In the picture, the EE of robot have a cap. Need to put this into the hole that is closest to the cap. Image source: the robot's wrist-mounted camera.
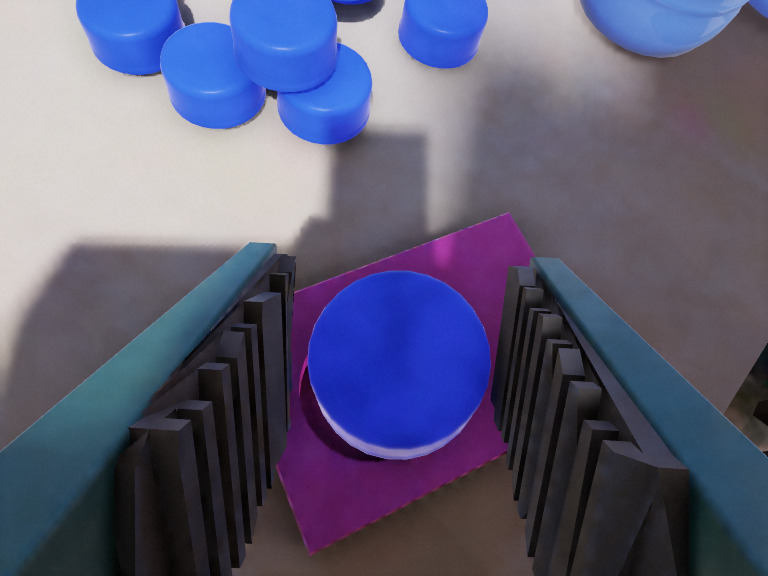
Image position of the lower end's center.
(397,372)
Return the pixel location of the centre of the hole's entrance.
(371,386)
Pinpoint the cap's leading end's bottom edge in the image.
(398,459)
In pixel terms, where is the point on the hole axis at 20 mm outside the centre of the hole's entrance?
(382,365)
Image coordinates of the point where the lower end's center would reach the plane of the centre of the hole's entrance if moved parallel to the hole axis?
(378,398)
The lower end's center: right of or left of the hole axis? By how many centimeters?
0.16 cm right
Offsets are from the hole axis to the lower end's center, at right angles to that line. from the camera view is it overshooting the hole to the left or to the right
to the right
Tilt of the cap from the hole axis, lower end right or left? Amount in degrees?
7 degrees right
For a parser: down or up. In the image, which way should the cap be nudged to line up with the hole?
up
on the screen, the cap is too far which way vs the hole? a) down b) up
a
